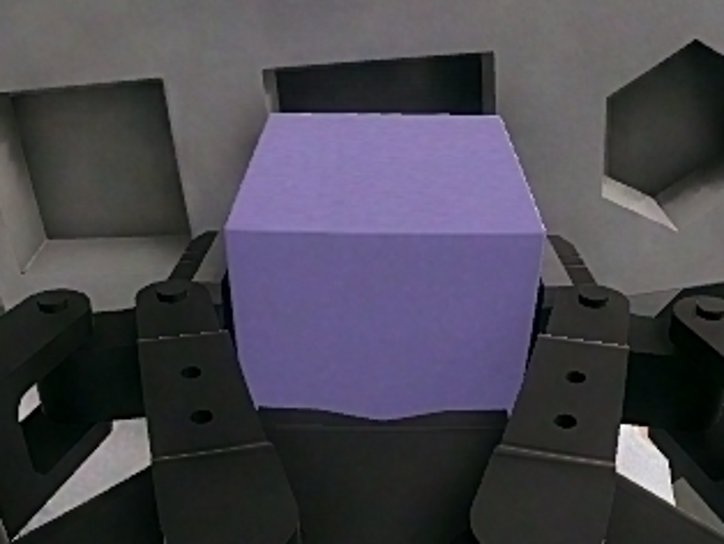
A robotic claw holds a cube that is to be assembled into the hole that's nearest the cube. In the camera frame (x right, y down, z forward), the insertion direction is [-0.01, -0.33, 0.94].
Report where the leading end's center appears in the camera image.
[383, 215]
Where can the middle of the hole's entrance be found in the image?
[385, 166]
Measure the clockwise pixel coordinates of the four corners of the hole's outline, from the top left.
[261, 68], [494, 51], [496, 252], [289, 267]
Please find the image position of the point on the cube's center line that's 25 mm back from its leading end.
[383, 275]
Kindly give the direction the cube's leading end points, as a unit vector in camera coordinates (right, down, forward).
[0.02, -0.35, 0.94]
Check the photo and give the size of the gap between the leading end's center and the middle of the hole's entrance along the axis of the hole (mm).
4
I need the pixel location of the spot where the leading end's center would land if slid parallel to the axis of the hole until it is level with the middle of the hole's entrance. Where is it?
[383, 207]
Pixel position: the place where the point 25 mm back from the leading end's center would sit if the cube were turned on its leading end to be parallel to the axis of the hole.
[387, 274]
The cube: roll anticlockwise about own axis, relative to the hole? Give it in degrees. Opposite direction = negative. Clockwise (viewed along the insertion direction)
-5
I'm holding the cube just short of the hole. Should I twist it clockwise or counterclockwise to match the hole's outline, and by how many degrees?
Counterclockwise, 5 degrees.
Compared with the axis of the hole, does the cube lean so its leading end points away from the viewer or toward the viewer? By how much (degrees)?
1° toward
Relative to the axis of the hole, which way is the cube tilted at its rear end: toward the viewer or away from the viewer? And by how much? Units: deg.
1° away
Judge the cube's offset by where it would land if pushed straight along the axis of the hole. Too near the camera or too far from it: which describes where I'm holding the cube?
Too far from it.
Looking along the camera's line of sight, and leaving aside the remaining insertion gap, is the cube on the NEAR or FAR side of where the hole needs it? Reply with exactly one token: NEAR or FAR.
FAR
